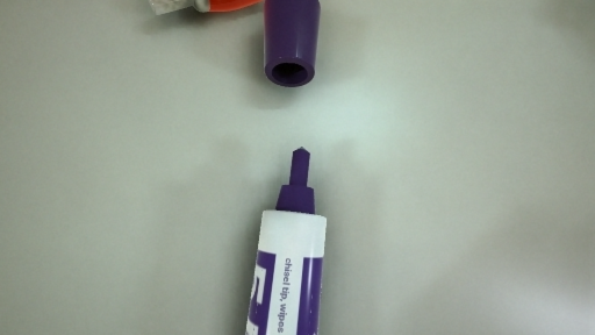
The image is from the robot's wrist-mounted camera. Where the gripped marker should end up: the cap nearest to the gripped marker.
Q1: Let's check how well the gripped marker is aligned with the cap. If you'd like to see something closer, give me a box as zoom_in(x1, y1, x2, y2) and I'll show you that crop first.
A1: zoom_in(130, 0, 400, 270)
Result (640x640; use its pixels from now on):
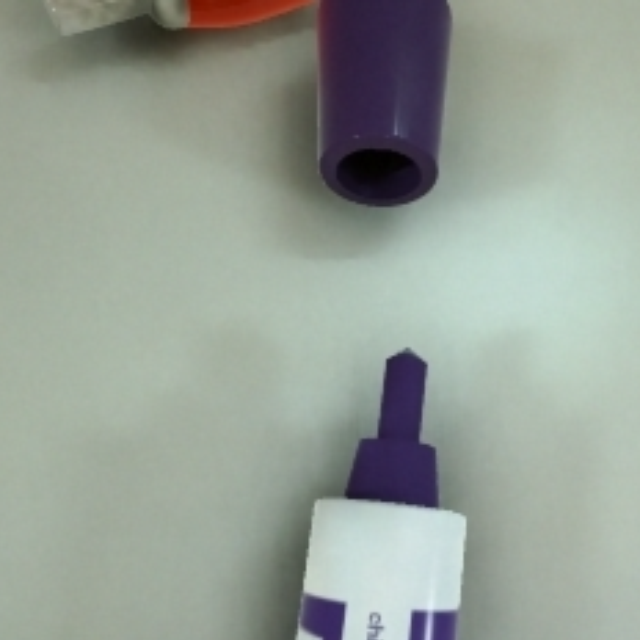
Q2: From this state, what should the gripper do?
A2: Tilt the gripped marker's tail end 4° right, pivoting on its leading end. Move the gripped marker 4.5 mm left. Then guide it straight in.
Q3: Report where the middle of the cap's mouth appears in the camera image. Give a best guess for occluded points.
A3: (378, 175)
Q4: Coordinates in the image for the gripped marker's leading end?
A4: (408, 347)
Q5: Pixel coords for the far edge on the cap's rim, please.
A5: (378, 199)
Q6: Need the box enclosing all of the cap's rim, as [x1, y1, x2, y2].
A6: [335, 148, 421, 199]
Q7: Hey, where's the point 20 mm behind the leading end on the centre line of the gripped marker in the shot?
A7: (390, 516)
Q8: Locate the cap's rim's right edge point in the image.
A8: (421, 177)
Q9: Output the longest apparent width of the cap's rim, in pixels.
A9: 86
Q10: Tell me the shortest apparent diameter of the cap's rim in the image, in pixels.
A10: 51
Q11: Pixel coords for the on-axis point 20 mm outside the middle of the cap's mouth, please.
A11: (372, 320)
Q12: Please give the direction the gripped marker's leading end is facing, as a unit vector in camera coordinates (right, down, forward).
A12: [0.11, -0.97, 0.24]
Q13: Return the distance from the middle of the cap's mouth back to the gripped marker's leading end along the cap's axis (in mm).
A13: 23.6
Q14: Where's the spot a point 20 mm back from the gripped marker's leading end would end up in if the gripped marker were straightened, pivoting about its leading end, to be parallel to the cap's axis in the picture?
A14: (403, 517)
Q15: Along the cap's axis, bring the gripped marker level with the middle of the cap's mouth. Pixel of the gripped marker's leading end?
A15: (413, 172)
